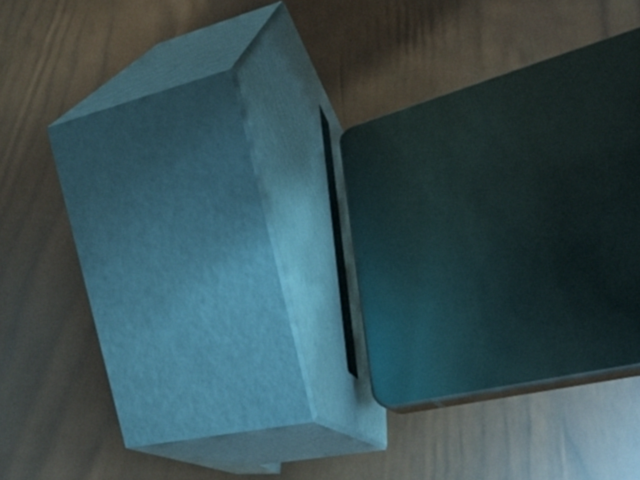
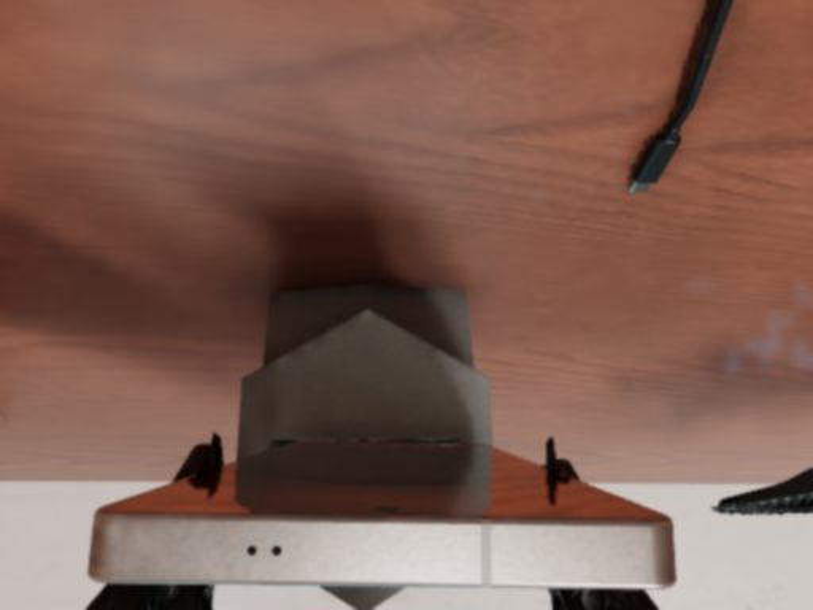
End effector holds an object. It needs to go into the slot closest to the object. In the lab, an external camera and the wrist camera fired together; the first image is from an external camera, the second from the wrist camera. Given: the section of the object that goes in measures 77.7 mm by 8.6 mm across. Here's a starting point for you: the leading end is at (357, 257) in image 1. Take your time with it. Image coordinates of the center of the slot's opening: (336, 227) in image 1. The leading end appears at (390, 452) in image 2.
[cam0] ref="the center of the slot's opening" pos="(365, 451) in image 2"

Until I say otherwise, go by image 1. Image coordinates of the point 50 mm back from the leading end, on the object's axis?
(565, 203)

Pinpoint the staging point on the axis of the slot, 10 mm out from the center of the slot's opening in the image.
(373, 219)

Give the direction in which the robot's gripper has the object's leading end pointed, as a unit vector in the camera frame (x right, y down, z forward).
[-0.92, 0.26, 0.31]

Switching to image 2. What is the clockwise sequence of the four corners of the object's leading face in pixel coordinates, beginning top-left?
(298, 439), (481, 443), (481, 464), (297, 461)

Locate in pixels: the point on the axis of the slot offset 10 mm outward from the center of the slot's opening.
(364, 451)

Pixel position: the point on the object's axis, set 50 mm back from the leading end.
(389, 464)

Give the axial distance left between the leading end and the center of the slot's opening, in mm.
4.7 mm

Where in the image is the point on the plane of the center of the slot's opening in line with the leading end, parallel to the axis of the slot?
(390, 452)

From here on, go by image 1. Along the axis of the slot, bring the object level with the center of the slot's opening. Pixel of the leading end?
(340, 261)

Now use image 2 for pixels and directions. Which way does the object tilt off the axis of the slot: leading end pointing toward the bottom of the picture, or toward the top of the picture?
up

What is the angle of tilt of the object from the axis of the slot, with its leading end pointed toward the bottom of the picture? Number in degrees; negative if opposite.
-5

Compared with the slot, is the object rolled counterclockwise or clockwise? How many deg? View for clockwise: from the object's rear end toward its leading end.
clockwise, 1°

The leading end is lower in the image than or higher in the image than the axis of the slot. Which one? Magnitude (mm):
lower, 0.4 mm

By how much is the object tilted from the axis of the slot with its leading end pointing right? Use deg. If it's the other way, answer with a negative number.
0

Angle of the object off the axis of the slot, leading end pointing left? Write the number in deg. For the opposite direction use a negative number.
0
